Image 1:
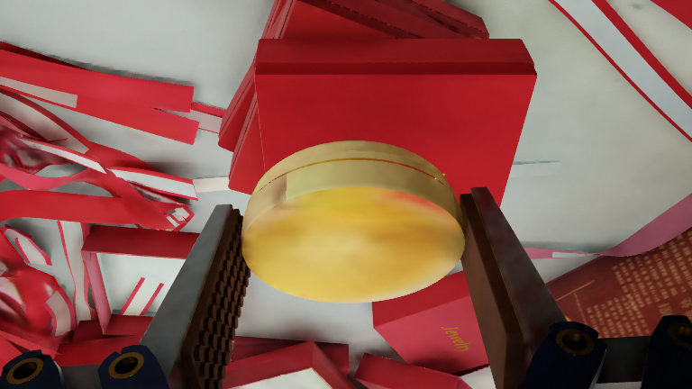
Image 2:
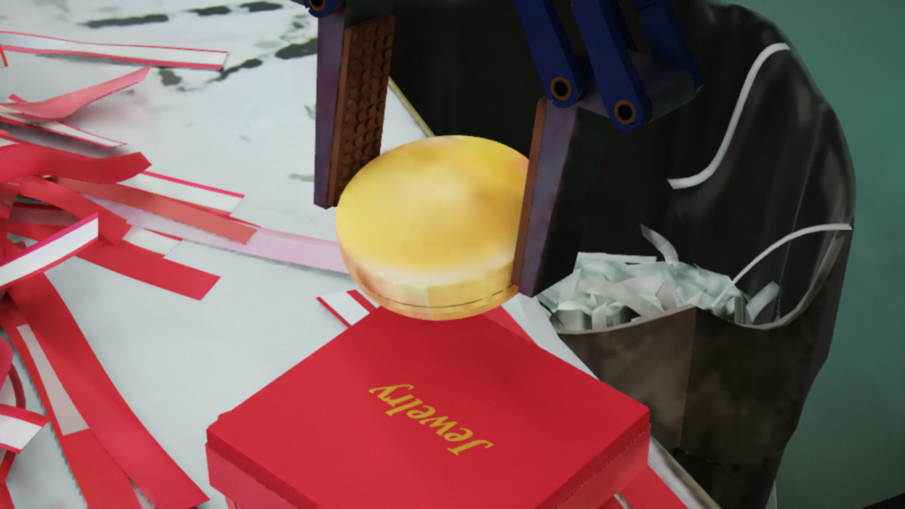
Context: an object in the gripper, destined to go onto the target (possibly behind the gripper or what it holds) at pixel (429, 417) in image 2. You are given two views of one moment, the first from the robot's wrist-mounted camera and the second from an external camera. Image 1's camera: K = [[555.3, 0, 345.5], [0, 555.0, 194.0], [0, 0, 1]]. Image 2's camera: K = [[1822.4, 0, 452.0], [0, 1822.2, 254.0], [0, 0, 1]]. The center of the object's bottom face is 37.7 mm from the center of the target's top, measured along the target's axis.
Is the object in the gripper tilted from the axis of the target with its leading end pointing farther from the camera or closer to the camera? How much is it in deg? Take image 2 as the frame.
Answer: 7 degrees farther

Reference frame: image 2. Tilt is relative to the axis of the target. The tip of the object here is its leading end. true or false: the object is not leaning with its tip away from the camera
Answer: false

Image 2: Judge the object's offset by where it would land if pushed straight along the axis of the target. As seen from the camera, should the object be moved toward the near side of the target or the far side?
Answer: near

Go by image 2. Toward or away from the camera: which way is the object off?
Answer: Away from the camera

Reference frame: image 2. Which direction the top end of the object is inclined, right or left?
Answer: It is inclined to the left.

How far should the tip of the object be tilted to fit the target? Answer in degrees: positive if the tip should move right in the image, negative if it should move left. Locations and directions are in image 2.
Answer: -6°

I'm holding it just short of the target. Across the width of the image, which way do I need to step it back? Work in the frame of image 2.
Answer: To the left.

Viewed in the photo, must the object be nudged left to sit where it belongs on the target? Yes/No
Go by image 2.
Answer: Yes
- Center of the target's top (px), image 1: (387, 181)
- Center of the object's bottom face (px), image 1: (351, 204)
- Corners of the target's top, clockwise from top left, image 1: (252, 74), (540, 73), (486, 259), (274, 261)
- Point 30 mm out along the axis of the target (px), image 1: (395, 242)
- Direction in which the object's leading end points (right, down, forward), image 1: [-0.02, -0.80, 0.60]
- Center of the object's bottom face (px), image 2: (448, 249)
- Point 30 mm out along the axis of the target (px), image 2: (428, 336)
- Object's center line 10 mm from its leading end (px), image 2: (444, 224)
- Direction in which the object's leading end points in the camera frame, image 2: [0.11, 0.70, 0.71]
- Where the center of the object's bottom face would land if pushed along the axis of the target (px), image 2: (448, 350)
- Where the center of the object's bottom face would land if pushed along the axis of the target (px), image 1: (348, 125)

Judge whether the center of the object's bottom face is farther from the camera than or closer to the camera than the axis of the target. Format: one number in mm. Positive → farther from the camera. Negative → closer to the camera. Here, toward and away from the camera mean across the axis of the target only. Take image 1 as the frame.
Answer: -27

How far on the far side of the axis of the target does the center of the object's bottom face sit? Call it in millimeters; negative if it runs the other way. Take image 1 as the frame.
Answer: -27
